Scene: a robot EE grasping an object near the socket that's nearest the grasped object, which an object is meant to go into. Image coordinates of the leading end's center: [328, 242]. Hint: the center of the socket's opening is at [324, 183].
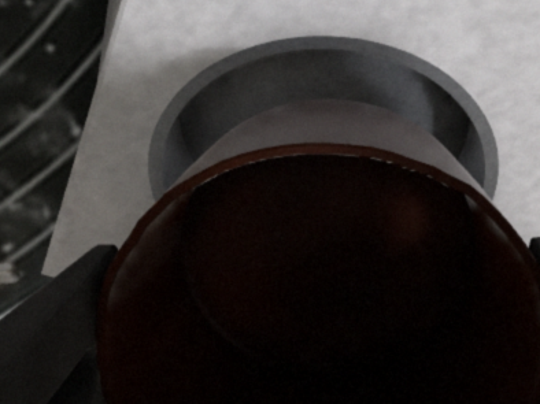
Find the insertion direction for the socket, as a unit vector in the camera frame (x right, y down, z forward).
[-0.01, -0.57, 0.82]
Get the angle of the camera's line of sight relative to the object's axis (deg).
29
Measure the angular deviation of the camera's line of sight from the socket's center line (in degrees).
44
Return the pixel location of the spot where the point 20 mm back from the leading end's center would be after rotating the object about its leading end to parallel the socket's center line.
[327, 338]
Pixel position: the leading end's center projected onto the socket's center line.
[323, 226]
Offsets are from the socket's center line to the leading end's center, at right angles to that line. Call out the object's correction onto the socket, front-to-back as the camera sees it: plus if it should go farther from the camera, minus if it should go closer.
-4 mm
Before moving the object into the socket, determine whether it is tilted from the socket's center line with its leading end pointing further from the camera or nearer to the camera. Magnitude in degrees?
19 degrees further
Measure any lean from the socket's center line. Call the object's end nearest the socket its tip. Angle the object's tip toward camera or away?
toward
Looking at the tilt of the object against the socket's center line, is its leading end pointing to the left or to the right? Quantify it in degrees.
1 degree right
